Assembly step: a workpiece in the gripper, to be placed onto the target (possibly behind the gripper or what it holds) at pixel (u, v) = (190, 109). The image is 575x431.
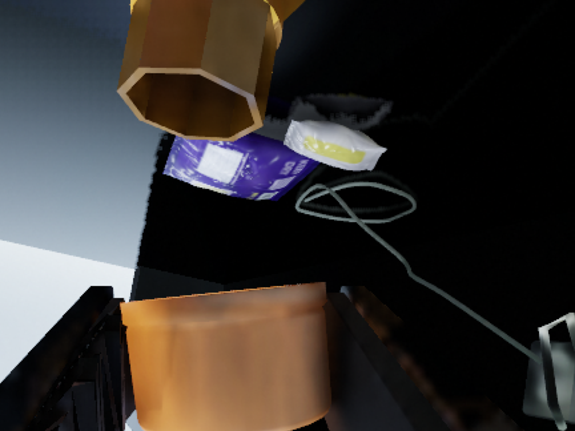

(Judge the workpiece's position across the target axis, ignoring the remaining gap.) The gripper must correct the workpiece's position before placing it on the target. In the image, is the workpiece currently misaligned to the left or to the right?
To the right
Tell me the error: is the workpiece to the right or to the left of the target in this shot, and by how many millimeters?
To the right, 10.3 millimeters
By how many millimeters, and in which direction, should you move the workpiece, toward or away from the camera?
8.6 mm away from the camera
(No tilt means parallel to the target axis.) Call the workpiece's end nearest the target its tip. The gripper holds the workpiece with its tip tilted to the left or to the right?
The tip is tilted to the left.
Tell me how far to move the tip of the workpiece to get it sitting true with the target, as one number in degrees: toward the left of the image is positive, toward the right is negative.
-16.3°
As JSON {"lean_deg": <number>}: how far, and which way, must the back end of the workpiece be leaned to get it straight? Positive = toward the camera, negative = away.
{"lean_deg": 6.0}
